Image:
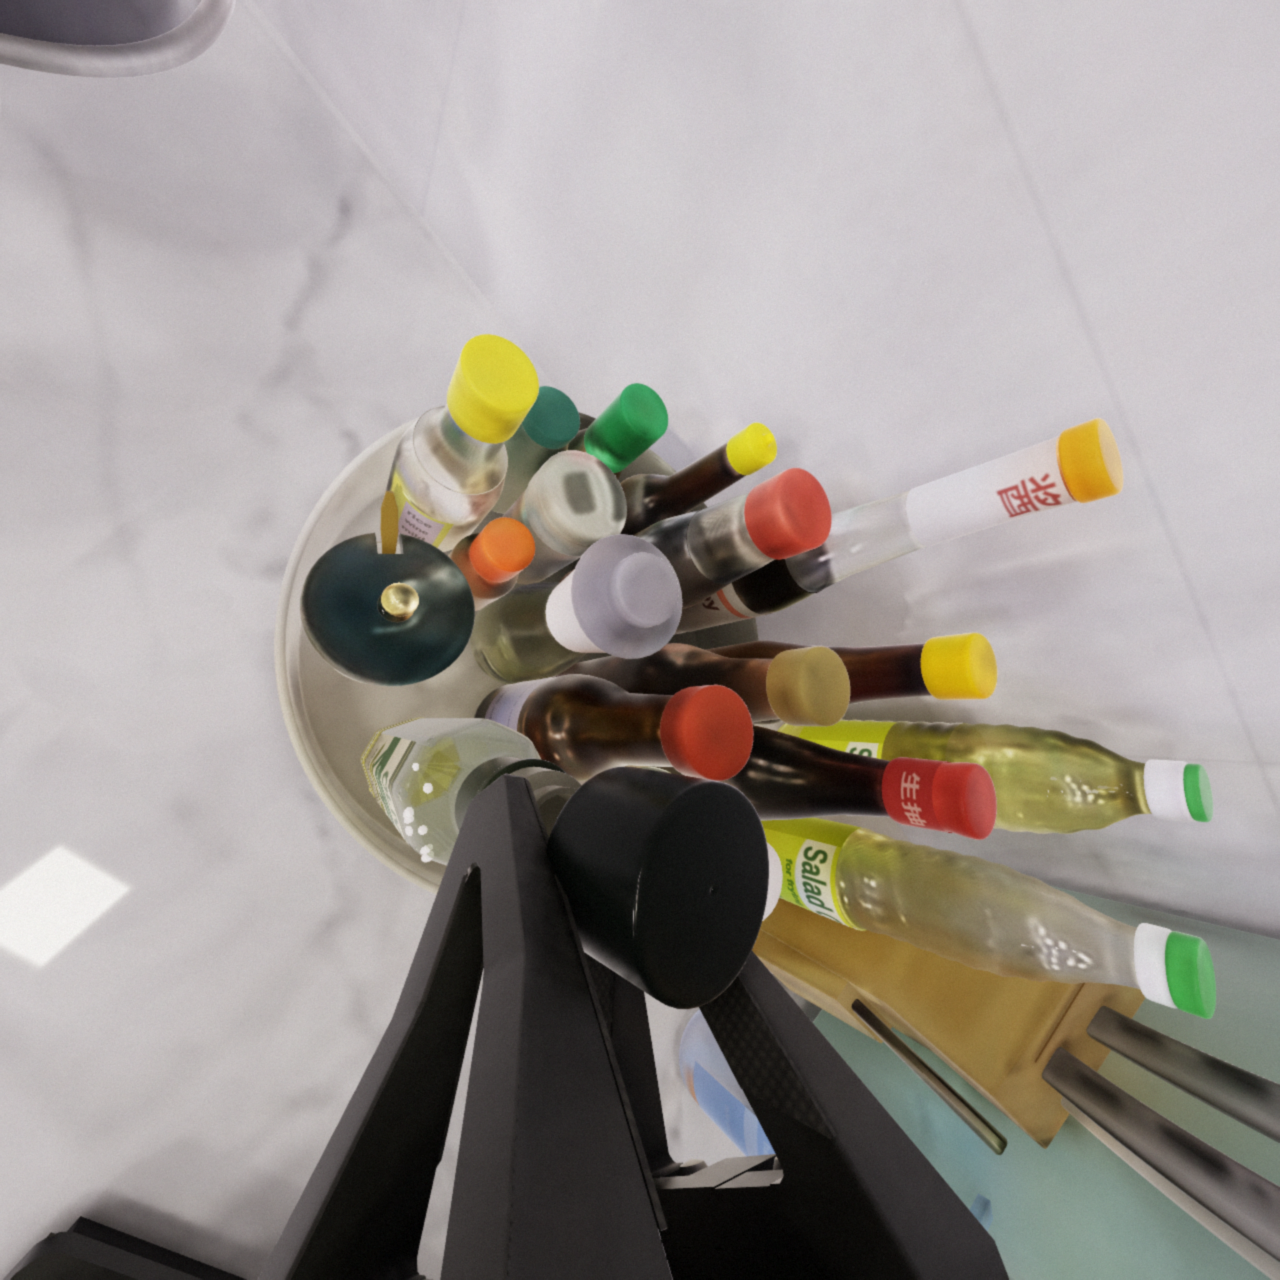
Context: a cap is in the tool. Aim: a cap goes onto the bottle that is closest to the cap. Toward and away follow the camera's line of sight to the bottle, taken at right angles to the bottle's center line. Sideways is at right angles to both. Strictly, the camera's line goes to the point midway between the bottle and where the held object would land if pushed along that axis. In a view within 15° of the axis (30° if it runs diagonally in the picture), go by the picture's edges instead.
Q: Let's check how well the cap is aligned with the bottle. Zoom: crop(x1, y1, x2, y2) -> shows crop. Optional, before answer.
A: crop(460, 700, 800, 1040)
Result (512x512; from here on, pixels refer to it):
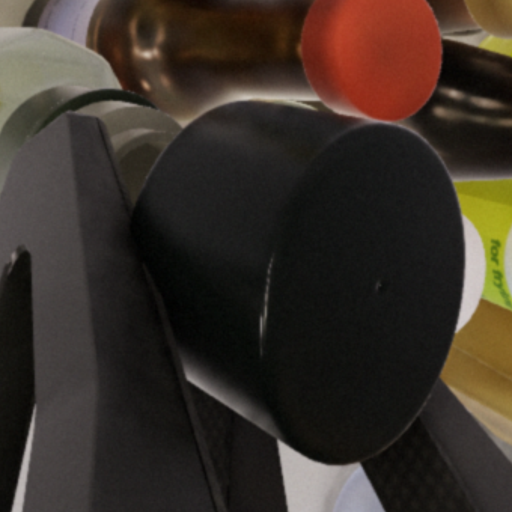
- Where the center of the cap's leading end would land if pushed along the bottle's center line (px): [146, 189]
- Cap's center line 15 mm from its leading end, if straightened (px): [308, 266]
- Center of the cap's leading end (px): [234, 231]
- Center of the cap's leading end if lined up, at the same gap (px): [244, 241]
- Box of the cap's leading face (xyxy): [122, 99, 323, 375]
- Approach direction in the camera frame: [-0.54, 0.13, 0.83]
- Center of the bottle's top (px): [154, 198]
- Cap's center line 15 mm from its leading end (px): [327, 266]
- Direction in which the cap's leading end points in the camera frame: [-0.67, 0.08, 0.73]

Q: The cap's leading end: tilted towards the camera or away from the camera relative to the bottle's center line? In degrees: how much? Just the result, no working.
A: 10° towards

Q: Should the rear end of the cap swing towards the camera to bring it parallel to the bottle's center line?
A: Yes

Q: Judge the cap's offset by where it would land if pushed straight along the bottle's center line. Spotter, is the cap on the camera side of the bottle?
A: Yes
